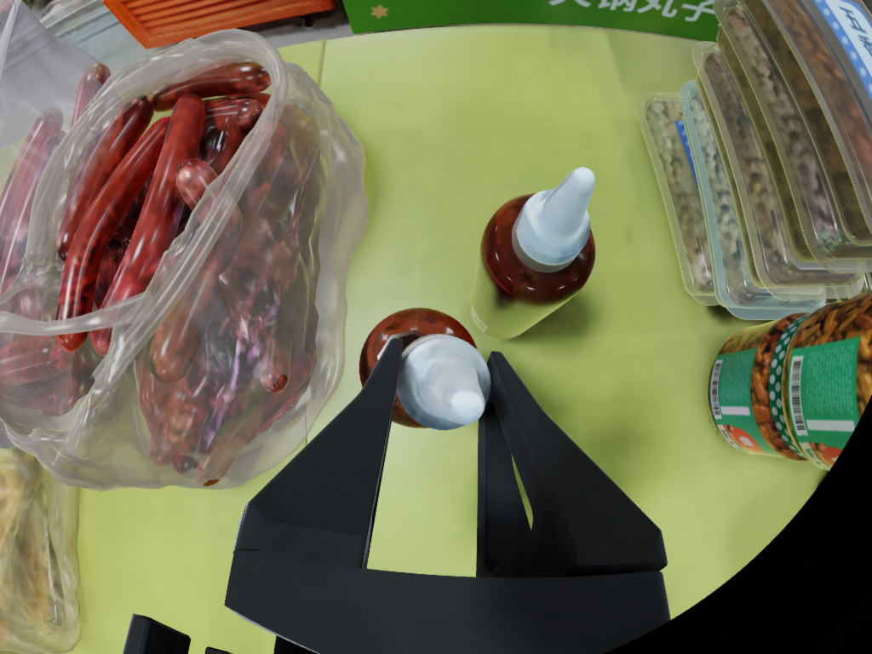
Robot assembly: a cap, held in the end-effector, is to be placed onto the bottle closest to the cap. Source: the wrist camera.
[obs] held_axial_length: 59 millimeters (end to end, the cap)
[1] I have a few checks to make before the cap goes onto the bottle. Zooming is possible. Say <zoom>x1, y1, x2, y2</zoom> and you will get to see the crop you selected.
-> <zoom>370, 270, 560, 460</zoom>
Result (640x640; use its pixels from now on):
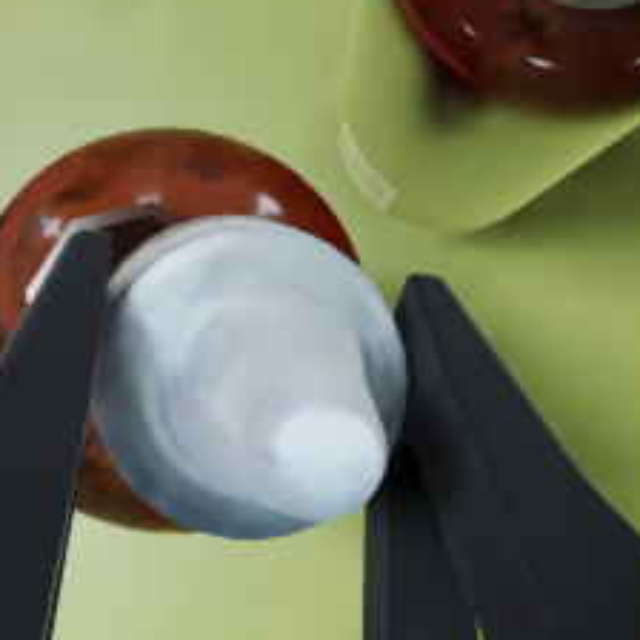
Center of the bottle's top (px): [135, 310]
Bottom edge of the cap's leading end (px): [225, 503]
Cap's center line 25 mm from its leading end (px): [261, 394]
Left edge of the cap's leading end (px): [82, 363]
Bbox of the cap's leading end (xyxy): [83, 215, 369, 501]
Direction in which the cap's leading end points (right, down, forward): [-0.10, 0.00, 0.99]
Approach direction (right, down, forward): [0.06, 0.15, 0.99]
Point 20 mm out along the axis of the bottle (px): [107, 293]
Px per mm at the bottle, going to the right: 9.8
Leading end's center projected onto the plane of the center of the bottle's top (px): [232, 363]
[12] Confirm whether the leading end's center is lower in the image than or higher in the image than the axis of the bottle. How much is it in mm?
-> 5 mm lower
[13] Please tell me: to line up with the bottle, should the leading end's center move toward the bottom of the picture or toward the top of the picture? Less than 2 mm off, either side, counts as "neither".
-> Up
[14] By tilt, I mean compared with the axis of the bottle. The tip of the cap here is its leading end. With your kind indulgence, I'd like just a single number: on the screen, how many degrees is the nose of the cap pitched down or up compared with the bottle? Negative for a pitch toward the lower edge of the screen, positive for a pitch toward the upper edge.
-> +9°
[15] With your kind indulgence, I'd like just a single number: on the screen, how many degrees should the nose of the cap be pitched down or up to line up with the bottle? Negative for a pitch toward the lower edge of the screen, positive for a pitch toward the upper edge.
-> -9°
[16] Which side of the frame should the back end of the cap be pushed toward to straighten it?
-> Left
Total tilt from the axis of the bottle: 13°
